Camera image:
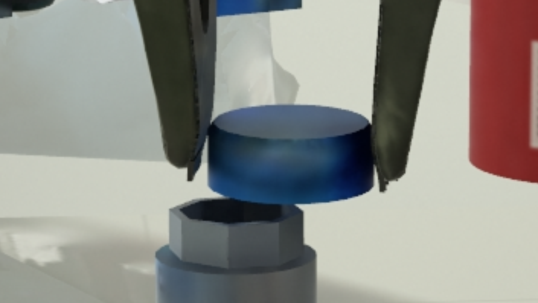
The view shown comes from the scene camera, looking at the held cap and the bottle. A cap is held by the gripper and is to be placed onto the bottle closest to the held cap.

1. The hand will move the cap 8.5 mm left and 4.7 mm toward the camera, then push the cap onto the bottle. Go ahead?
Yes. It's already straight, so go ahead.
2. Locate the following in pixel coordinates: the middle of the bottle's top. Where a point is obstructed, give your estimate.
(235, 209)
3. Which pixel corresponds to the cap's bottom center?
(290, 183)
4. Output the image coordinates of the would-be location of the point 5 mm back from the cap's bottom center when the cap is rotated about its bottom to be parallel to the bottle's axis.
(290, 151)
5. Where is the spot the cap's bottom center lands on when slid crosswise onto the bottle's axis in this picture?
(235, 190)
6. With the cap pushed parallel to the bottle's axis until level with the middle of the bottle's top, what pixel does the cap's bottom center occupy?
(290, 202)
